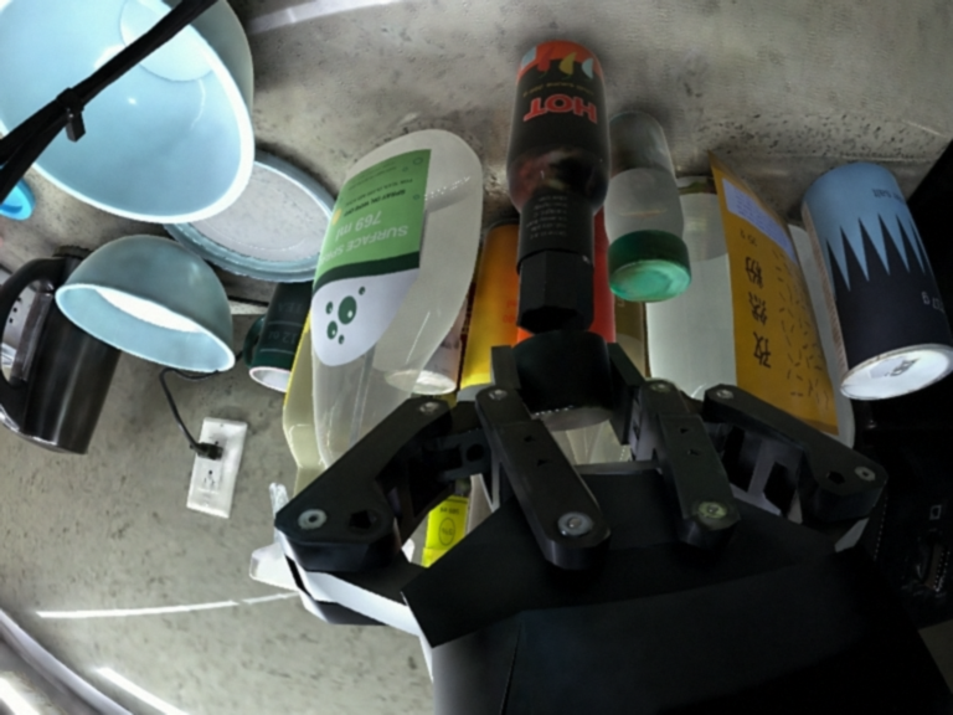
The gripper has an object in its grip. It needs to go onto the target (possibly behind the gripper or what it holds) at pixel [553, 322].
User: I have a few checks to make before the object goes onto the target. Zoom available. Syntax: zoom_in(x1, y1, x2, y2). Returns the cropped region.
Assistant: zoom_in(450, 270, 630, 450)
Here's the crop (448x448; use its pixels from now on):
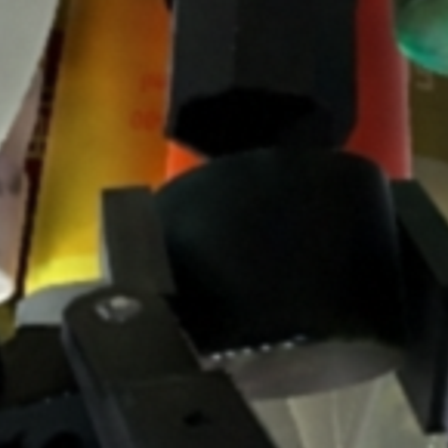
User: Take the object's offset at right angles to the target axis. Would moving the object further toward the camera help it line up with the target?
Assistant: No
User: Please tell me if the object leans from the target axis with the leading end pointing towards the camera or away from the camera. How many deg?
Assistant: Towards, 1 degree
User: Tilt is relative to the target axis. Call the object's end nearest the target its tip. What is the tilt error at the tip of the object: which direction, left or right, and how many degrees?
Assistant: Left, 9°
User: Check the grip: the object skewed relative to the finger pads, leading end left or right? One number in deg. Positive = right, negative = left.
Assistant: -1
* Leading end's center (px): (268, 196)
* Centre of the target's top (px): (257, 129)
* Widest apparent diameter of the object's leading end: 242 px
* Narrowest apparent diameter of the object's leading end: 90 px
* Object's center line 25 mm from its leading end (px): (288, 371)
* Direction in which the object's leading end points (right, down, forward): [-0.05, -0.93, 0.36]
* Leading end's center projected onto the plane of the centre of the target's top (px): (270, 125)
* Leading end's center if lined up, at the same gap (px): (254, 200)
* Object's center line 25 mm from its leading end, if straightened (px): (259, 370)
